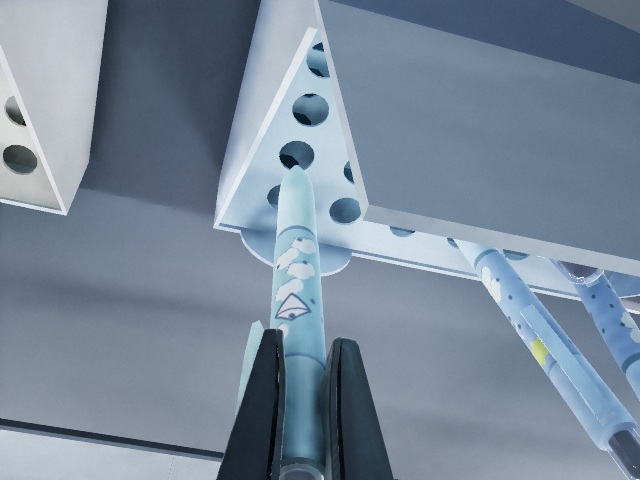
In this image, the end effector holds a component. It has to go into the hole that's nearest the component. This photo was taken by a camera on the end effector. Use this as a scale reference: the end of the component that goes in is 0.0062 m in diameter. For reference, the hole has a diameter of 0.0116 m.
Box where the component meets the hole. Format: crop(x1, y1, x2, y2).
crop(230, 100, 390, 260)
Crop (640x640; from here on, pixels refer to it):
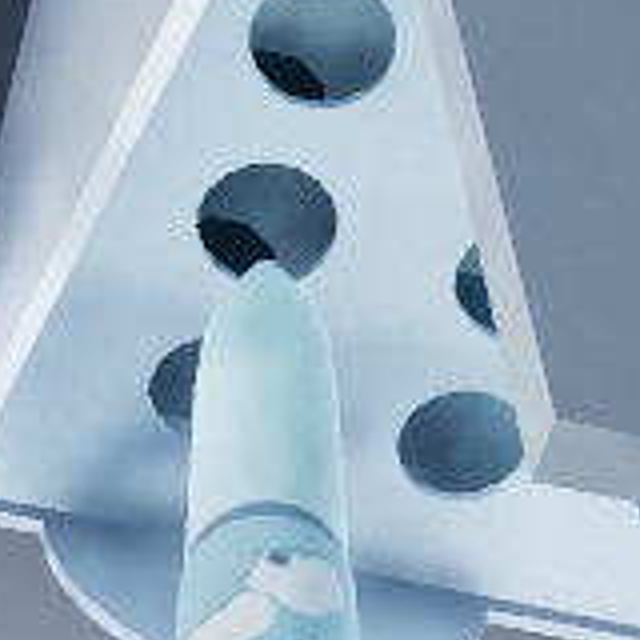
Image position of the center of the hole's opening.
(267, 224)
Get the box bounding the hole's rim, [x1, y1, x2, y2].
[195, 162, 339, 285]
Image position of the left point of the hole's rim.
(195, 224)
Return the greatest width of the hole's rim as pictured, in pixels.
144 px
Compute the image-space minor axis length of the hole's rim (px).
123 px
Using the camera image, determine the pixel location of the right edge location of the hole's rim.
(339, 225)
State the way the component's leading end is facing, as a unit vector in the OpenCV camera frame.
[-0.03, -0.47, 0.88]
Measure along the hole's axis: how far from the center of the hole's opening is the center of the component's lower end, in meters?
0.0111 m
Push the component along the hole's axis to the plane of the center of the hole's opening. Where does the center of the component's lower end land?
(266, 203)
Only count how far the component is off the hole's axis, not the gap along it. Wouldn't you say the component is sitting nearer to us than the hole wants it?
Yes
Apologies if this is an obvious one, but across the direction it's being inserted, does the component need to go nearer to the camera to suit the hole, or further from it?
further
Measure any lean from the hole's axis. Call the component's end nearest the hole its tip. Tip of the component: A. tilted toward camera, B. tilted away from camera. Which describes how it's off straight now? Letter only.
B
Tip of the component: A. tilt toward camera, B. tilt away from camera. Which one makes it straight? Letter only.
A
